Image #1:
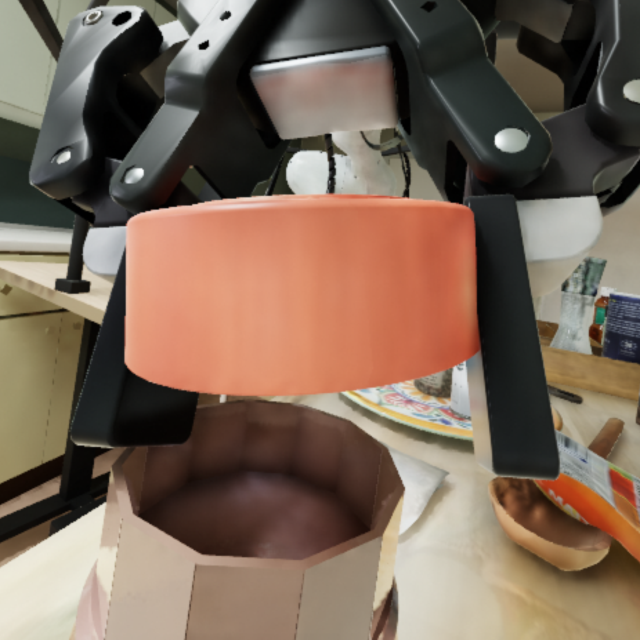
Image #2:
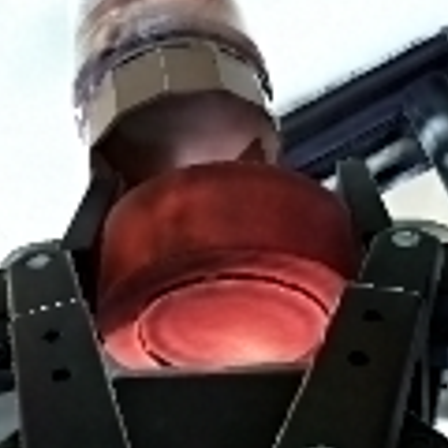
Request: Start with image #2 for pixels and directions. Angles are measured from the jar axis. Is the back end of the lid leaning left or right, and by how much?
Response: Left, 10°

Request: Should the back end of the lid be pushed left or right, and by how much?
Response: Right, 10°

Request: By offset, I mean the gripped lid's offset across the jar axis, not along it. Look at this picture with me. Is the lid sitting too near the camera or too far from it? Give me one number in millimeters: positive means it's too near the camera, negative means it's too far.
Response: -2.8 mm

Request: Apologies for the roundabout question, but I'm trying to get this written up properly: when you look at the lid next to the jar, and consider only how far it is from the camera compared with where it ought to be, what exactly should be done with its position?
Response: Move it closer to the camera

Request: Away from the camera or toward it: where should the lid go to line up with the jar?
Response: Toward it

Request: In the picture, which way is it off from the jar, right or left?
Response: right

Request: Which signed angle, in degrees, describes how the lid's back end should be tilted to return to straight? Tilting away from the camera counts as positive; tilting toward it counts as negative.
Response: -2°

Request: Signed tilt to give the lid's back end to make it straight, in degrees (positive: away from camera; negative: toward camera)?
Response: -2°
